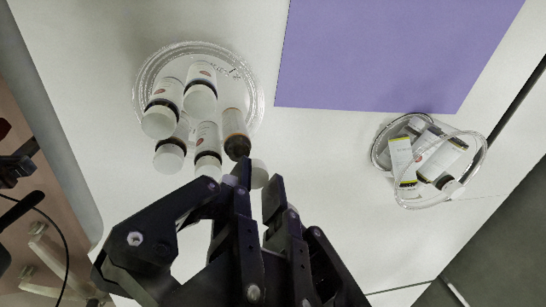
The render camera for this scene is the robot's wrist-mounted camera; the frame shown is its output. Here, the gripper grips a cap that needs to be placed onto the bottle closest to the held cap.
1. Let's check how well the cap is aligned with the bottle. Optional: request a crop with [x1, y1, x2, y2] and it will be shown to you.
[210, 110, 310, 210]
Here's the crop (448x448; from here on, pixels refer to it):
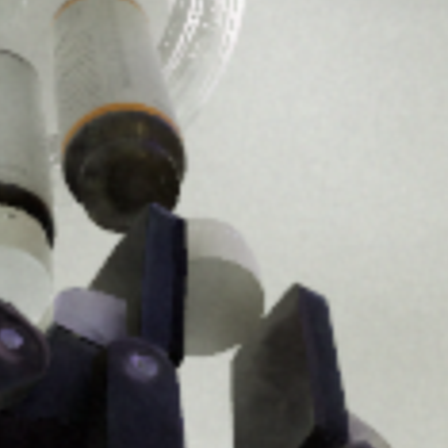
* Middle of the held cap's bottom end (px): (195, 265)
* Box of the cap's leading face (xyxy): [138, 216, 252, 311]
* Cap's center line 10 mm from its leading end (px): (202, 297)
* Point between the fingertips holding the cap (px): (207, 285)
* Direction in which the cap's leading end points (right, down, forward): [-0.19, -0.50, 0.85]
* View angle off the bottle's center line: 34.6°
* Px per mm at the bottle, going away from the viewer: 4.4
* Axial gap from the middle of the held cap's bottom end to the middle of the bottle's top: 14.2 mm
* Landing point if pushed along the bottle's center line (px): (184, 220)

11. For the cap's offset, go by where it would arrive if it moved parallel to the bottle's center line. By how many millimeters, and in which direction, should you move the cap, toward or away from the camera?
8.3 mm toward the camera

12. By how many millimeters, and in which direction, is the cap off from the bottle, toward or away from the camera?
8.3 mm away from the camera
